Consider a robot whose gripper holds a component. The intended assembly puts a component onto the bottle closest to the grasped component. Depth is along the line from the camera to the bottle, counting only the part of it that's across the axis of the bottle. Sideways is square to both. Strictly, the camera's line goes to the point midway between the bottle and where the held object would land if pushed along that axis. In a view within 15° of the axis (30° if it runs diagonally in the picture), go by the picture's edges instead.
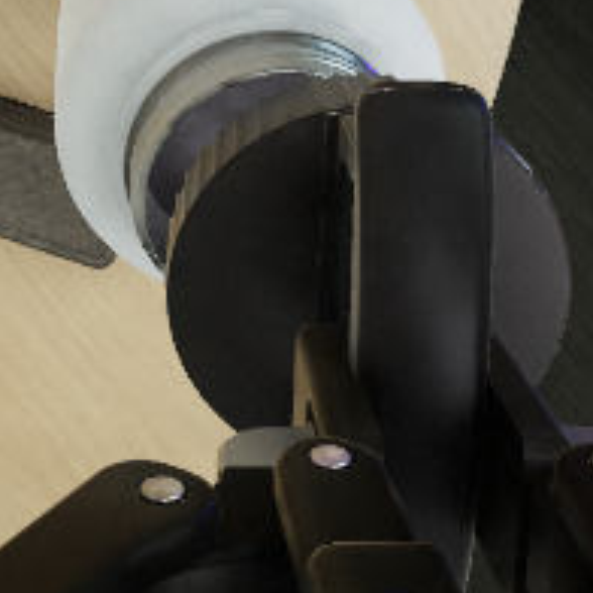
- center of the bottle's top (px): (279, 200)
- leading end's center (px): (350, 247)
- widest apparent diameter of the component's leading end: 367 px
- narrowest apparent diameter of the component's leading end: 334 px
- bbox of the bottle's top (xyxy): [135, 68, 419, 320]
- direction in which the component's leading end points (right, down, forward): [0.02, -0.27, 0.96]
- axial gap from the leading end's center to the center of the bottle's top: 17 mm
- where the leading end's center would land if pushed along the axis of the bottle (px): (331, 203)

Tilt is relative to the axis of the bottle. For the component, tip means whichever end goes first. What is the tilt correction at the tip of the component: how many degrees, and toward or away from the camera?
8° toward the camera

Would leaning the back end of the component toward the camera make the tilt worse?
Yes

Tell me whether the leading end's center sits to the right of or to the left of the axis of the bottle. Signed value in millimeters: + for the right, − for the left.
10

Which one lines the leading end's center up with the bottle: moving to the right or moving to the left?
left

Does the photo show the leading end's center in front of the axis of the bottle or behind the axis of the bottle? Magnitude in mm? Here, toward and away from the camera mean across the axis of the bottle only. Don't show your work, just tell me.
5 mm behind

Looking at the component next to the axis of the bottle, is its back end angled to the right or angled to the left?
left

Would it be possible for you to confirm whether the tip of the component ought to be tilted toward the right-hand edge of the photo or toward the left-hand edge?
It ought to be tilted toward the left-hand edge.
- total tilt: 9°
